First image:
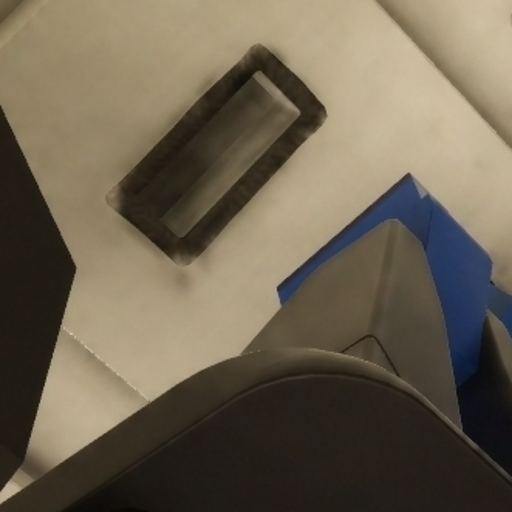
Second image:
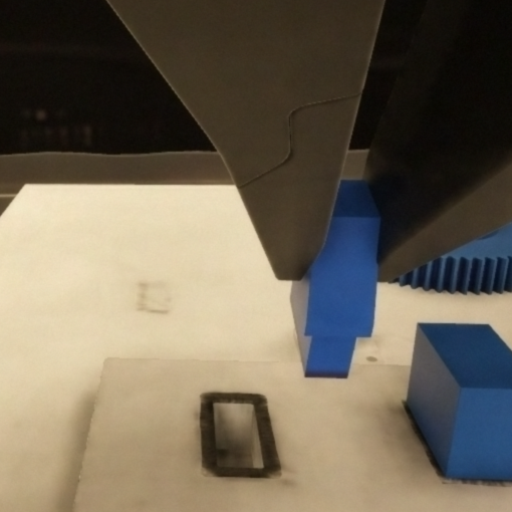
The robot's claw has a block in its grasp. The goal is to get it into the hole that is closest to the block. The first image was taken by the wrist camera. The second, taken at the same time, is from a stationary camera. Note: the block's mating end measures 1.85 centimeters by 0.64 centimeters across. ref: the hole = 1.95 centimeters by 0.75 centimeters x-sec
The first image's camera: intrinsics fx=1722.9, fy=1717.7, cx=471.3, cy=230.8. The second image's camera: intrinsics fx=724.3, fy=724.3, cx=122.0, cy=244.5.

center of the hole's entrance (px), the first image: (220, 155)
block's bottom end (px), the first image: (362, 249)
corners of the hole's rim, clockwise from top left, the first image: (259, 67), (304, 114), (182, 242), (134, 197)
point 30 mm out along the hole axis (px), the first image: (308, 213)
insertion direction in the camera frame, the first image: [-0.40, -0.22, 0.89]
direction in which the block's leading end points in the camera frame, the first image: [-0.21, -0.43, 0.88]
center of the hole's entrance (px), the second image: (236, 431)
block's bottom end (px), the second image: (316, 335)
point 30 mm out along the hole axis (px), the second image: (244, 266)
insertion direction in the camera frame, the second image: [0.02, 0.94, 0.35]
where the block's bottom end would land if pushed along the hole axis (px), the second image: (309, 426)
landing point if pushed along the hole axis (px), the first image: (309, 214)

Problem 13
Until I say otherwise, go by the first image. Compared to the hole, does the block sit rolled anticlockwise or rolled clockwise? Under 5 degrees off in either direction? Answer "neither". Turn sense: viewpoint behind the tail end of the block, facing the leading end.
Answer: neither

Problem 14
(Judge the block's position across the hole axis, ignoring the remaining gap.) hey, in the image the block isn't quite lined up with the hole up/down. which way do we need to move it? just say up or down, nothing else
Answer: up

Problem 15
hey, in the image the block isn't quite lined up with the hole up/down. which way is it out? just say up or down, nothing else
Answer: down

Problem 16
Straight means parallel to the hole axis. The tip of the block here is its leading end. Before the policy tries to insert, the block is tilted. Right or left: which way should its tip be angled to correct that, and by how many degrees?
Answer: Left, 11 degrees

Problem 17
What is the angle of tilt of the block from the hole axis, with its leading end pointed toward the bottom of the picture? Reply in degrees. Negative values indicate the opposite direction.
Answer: -11

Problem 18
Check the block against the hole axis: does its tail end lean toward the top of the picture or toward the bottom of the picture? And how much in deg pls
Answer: 11 degrees down

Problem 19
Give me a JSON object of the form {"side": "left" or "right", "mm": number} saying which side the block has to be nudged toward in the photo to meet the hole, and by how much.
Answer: {"side": "left", "mm": 10}

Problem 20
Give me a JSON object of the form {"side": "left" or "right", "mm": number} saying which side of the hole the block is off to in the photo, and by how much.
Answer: {"side": "right", "mm": 10}

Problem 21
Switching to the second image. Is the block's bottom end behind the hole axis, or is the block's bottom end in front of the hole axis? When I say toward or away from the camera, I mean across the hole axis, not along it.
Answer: behind

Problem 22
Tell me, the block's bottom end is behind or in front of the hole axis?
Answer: behind
